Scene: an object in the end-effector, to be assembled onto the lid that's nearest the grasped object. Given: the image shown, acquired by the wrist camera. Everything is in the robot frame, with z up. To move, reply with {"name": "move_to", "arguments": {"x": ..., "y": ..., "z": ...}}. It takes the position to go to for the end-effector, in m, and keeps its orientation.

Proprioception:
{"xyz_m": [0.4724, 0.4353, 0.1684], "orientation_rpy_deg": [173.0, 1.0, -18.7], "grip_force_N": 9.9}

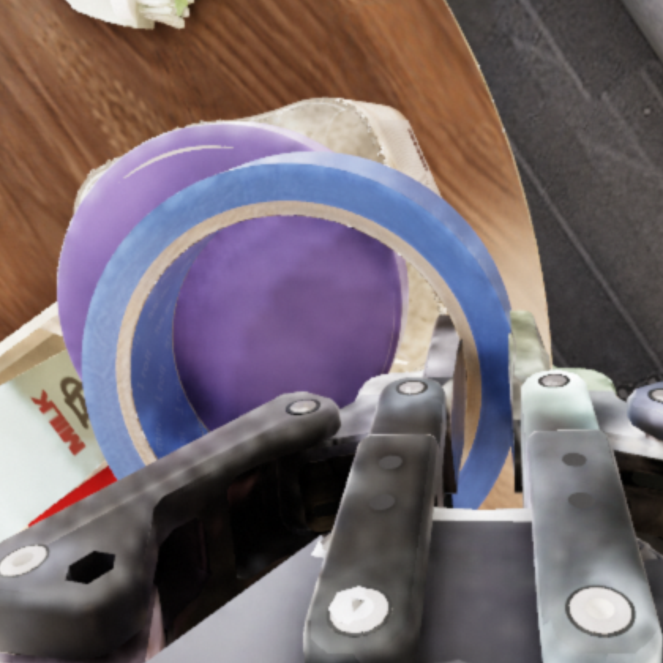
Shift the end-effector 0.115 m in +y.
{"name": "move_to", "arguments": {"x": 0.4724, "y": 0.5503, "z": 0.1684}}
